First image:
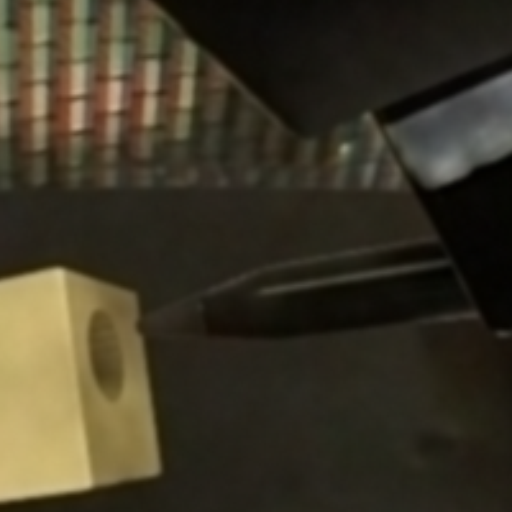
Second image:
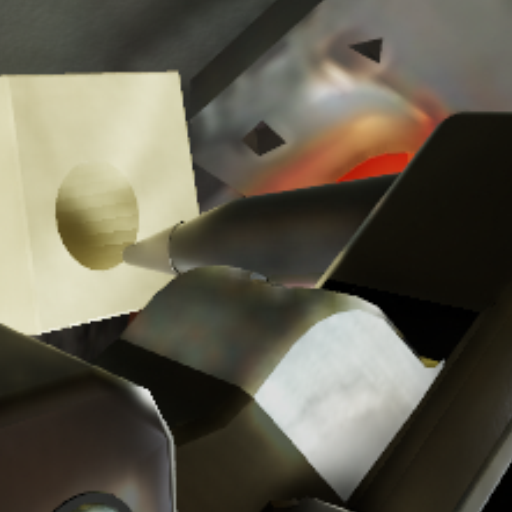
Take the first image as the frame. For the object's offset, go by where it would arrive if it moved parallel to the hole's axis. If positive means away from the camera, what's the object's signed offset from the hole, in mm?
-5.0 mm

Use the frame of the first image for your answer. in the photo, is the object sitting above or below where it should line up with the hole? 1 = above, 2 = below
1
